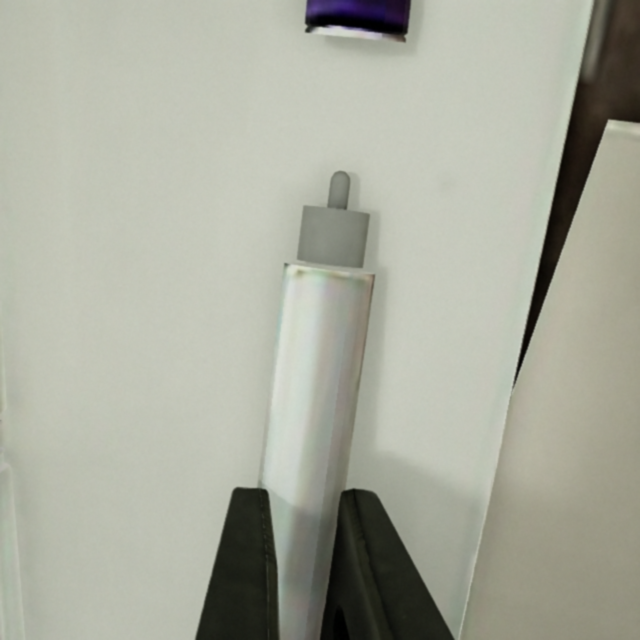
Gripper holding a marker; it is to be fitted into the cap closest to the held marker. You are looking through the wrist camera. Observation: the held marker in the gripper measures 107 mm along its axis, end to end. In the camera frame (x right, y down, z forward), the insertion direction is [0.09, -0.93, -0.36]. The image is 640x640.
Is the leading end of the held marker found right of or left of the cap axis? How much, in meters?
right, 0.0001 m
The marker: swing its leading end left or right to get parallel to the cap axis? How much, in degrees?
left, 1.5 degrees
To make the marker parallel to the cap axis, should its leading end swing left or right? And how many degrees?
left, 1.5 degrees
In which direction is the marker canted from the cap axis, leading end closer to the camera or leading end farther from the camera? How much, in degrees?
farther, 14.6 degrees
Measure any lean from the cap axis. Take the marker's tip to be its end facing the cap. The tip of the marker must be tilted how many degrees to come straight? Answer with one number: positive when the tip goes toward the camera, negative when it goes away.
+14.6°
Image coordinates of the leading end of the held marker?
(341, 170)
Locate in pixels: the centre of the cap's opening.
(355, 37)
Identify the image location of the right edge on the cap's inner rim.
(397, 41)
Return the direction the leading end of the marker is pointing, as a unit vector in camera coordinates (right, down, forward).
[0.13, -0.99, -0.11]
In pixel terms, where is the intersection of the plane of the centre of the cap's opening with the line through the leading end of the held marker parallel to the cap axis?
(355, 37)
